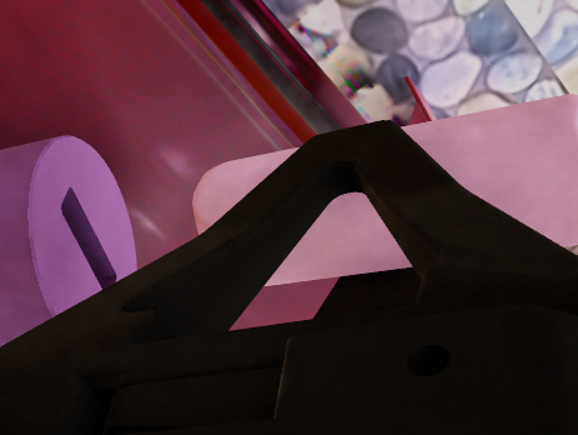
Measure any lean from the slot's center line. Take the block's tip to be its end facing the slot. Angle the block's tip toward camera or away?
toward

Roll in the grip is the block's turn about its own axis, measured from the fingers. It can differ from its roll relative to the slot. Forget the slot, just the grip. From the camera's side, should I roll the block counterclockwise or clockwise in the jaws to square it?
counterclockwise

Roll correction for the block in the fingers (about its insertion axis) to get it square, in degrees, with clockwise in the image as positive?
-6.6°

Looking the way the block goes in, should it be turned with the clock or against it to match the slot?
Against it

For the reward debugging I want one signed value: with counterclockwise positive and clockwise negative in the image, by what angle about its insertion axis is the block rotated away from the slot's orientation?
-7.4°

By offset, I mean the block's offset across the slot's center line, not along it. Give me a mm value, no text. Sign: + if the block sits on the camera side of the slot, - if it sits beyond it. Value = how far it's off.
7.7

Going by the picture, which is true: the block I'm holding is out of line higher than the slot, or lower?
lower
